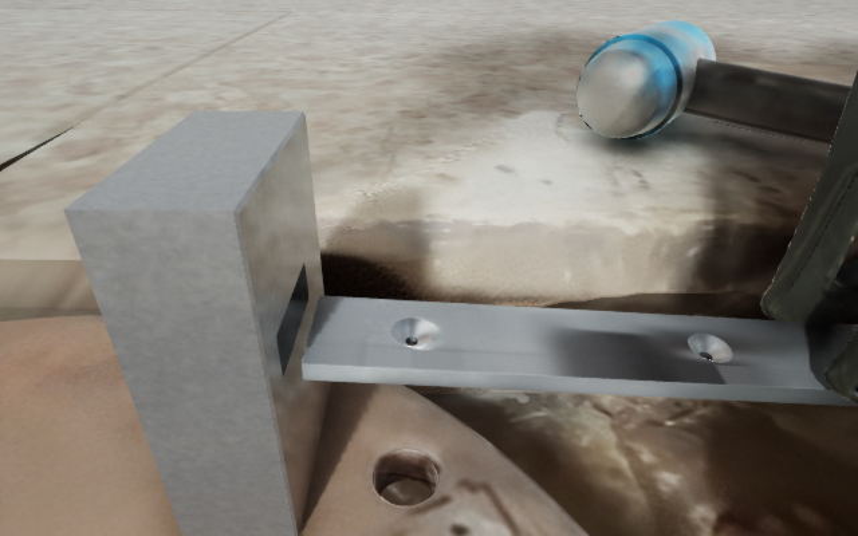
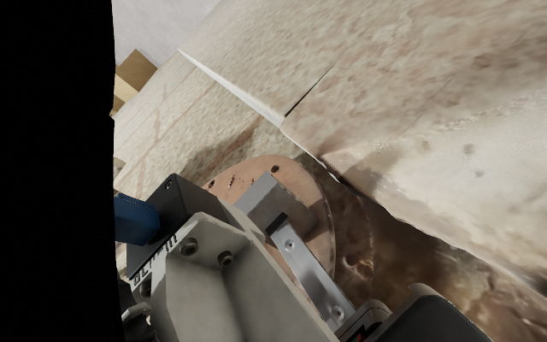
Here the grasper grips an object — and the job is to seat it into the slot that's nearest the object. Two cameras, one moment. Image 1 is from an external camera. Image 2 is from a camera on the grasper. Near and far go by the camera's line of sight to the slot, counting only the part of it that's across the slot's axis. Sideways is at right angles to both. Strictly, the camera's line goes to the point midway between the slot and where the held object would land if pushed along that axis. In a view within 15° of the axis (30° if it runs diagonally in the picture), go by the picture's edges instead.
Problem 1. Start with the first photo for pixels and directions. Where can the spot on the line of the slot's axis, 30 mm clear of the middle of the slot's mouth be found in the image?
(441, 315)
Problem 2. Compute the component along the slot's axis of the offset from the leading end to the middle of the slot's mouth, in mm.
3.0
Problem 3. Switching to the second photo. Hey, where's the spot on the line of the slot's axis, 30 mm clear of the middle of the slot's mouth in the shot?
(290, 247)
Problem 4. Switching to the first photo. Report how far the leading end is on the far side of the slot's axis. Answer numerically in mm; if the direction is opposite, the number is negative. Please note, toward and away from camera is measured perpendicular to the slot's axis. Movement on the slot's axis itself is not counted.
2.0
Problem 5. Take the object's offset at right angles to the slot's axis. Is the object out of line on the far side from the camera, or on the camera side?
On the far side from the camera, 2.0 mm.
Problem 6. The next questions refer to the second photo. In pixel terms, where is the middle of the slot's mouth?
(275, 224)
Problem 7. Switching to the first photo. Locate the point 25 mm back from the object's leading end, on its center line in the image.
(430, 341)
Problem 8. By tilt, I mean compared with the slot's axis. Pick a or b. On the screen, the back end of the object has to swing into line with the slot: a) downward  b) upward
b
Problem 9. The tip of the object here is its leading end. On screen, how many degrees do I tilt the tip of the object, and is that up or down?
3°, down
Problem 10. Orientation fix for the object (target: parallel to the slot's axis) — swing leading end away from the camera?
yes
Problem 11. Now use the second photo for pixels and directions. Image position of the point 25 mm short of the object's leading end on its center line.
(292, 248)
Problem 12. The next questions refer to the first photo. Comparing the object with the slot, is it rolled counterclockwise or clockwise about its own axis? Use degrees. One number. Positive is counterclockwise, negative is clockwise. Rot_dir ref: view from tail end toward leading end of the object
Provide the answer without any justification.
4
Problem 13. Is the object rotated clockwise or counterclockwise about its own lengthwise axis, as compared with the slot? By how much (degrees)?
4° counterclockwise
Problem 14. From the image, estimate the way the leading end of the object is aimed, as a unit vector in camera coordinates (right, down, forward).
[-1.00, -0.06, -0.04]
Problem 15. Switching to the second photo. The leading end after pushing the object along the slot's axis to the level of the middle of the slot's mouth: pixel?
(277, 226)
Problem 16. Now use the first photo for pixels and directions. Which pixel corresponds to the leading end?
(310, 334)
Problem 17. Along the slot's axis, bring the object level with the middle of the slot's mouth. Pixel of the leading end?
(296, 334)
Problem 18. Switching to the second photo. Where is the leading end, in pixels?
(279, 228)
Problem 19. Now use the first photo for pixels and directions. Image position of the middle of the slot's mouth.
(294, 315)
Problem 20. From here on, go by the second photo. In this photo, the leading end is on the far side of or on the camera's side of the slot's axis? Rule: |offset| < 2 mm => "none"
far side
